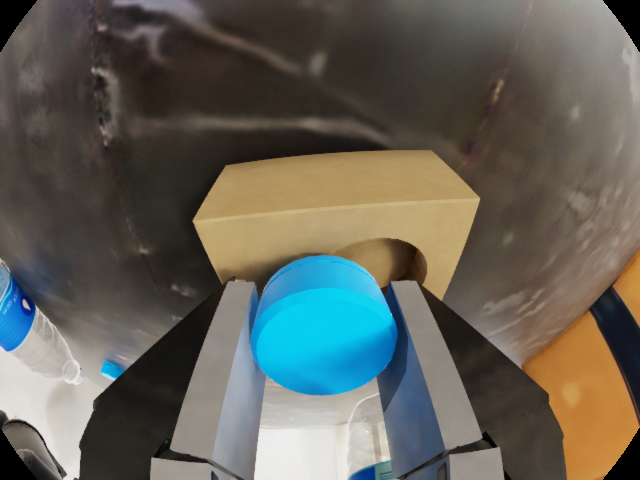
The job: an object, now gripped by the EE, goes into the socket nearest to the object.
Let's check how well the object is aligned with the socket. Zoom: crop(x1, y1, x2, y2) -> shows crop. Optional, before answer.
crop(120, 90, 500, 470)
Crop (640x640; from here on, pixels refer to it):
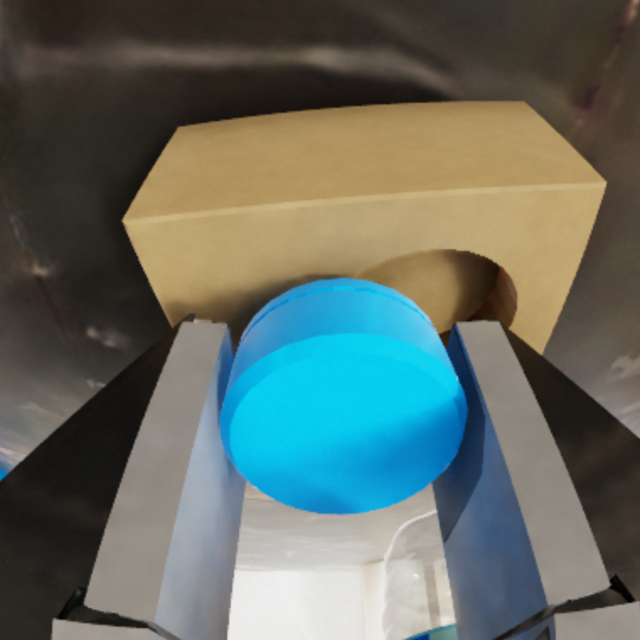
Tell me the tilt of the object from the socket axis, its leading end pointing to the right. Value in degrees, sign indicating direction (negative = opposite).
-3
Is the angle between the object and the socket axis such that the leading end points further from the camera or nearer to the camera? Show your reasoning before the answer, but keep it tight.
If it were straight, the object would be seen about 56° from end-on
It's seen about 35° from end-on
Its back end leans 56 - 35 = 21° nearer to the camera, so its leading end points further from the camera
So: Further
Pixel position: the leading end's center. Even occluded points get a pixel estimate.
(339, 372)
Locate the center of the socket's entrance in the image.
(422, 326)
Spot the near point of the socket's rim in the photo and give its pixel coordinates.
(419, 250)
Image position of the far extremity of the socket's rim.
(424, 379)
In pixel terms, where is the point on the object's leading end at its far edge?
(357, 443)
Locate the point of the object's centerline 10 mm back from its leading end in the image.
(343, 417)
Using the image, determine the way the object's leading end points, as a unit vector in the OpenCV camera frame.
[-0.04, -0.33, 0.94]
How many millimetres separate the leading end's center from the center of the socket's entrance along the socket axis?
7.2 mm
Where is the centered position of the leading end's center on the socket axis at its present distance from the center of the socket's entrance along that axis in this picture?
(431, 363)
